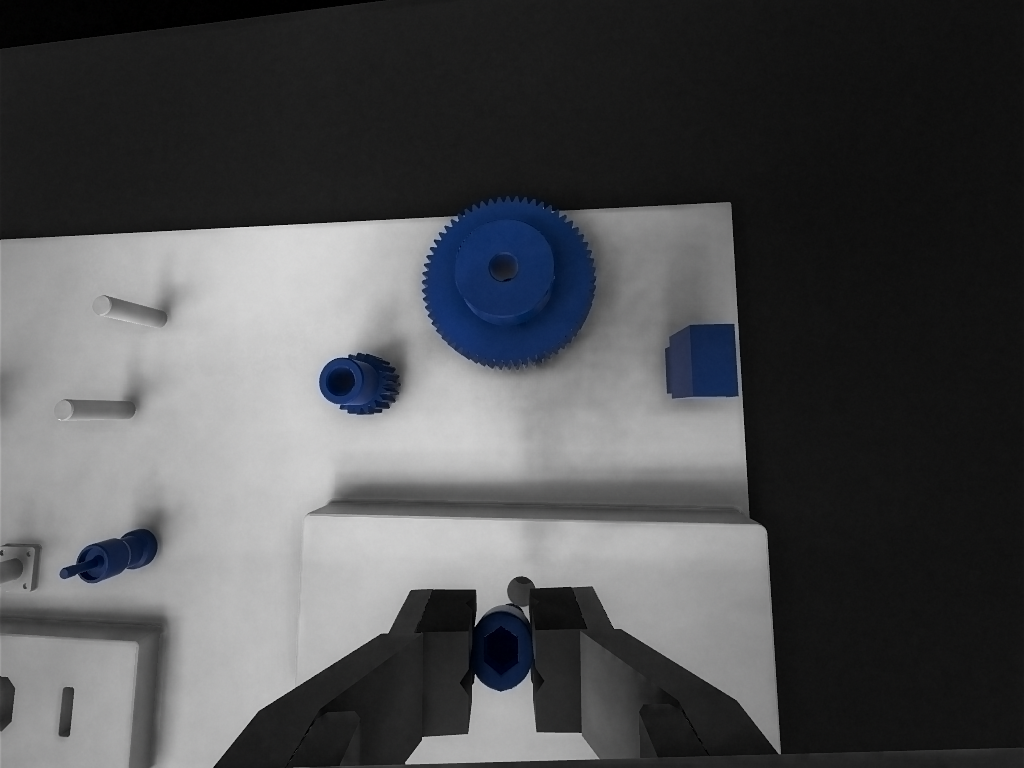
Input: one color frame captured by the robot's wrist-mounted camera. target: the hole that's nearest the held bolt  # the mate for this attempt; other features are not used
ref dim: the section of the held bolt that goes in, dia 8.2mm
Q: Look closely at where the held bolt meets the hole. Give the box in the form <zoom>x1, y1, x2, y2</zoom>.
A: <zoom>380, 530, 600, 750</zoom>
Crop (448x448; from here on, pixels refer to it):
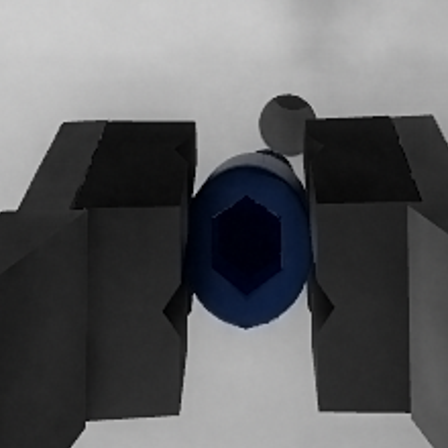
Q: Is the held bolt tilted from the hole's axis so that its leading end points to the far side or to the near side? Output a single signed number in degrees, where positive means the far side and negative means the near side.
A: 21
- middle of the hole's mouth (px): (288, 125)
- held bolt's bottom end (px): (266, 185)
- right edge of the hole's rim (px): (317, 130)
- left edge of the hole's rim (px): (259, 120)
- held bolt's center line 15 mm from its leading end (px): (257, 211)
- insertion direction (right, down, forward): [0.08, 0.08, 0.99]
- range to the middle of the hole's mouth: 12.6 cm
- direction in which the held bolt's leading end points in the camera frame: [0.07, 0.43, 0.90]
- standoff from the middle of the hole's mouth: 16 mm
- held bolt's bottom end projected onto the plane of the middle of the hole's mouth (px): (275, 122)
